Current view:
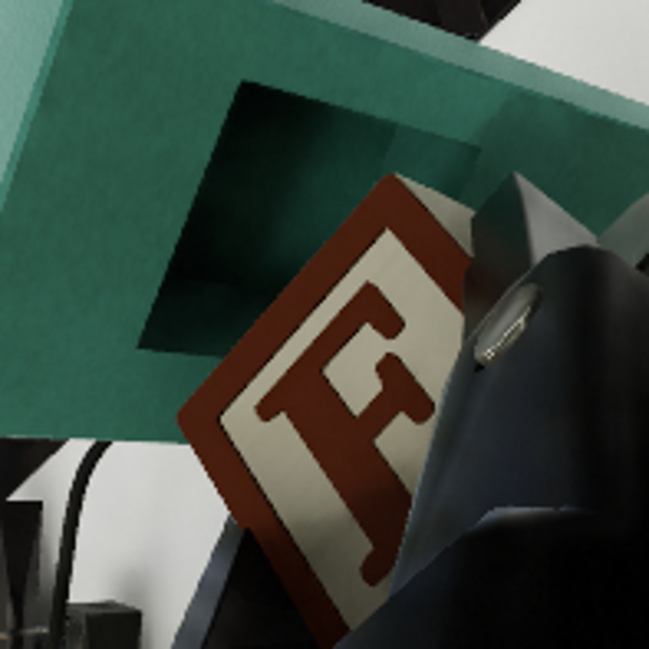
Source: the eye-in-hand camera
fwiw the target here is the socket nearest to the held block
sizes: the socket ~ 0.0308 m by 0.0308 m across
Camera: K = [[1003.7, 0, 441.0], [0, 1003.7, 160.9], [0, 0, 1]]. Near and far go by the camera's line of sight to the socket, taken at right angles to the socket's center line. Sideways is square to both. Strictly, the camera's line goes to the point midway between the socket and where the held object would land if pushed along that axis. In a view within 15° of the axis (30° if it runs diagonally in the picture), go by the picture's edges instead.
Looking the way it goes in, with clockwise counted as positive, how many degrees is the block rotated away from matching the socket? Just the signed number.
+15

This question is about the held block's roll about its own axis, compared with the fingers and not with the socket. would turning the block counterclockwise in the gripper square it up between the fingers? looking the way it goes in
yes

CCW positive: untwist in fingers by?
+2°

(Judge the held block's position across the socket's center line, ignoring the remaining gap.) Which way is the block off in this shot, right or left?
It's off to the left.

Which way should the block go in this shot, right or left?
It should go right.

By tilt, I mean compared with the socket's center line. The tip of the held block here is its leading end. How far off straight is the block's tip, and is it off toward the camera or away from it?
20°, toward the camera
